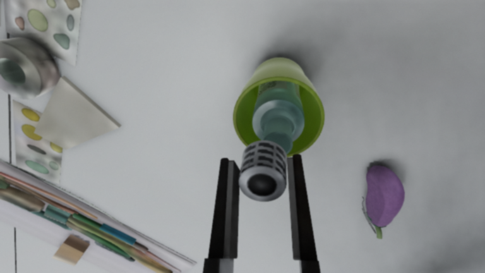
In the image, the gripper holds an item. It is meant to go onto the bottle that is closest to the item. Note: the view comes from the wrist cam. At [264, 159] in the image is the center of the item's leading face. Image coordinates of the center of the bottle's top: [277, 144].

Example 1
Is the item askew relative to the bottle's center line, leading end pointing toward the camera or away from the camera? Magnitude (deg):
0°
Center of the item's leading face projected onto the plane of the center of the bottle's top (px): [265, 144]
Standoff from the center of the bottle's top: 17 mm
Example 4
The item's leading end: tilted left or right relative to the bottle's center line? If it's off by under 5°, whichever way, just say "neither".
neither
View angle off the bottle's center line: 33°
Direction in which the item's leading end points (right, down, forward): [0.14, -0.50, 0.85]
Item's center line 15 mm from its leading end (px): [262, 175]
